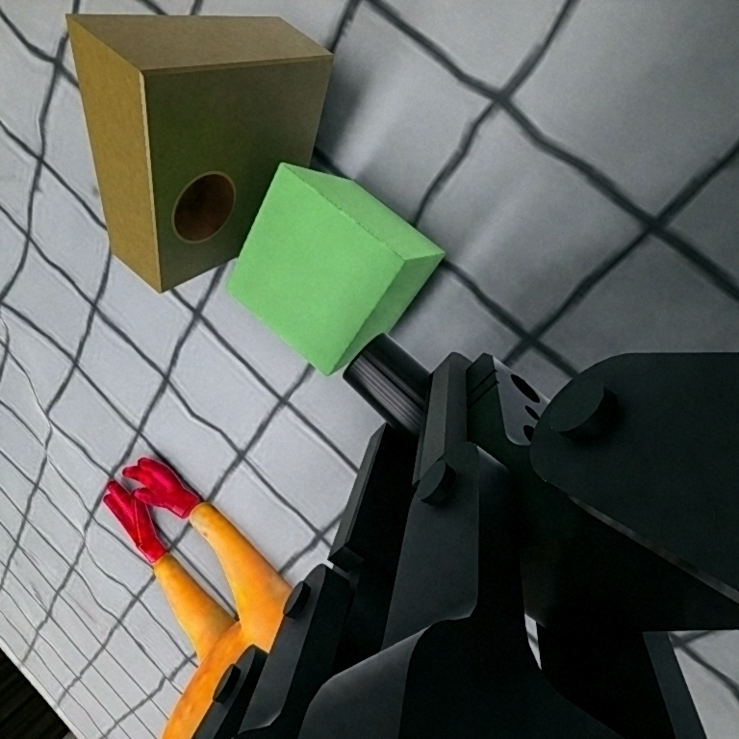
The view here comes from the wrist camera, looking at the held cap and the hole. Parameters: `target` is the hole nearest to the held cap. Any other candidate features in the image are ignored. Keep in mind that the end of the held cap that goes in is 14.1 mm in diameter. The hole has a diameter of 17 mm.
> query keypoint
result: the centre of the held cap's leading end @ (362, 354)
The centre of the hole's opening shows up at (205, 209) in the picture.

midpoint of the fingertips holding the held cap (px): (446, 437)
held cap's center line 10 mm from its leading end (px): (396, 385)
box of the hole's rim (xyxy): [174, 174, 233, 240]
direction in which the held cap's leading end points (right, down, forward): [-0.73, -0.68, 0.09]
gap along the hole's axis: 0.0499 m
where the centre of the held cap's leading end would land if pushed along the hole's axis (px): (199, 222)
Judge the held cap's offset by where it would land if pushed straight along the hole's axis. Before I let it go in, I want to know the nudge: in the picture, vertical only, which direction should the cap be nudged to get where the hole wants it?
Up
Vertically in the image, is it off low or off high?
Low
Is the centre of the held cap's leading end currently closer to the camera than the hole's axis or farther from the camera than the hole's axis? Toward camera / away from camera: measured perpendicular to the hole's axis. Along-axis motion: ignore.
farther
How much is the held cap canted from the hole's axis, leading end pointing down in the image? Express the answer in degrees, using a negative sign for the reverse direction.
-4
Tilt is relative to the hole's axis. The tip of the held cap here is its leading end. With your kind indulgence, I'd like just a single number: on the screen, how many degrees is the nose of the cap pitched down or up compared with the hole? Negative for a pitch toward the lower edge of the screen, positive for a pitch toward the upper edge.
+4°
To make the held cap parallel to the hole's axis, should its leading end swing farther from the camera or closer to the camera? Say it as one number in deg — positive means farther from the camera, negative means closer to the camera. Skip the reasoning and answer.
2
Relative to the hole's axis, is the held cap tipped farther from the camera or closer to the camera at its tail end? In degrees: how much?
2° farther
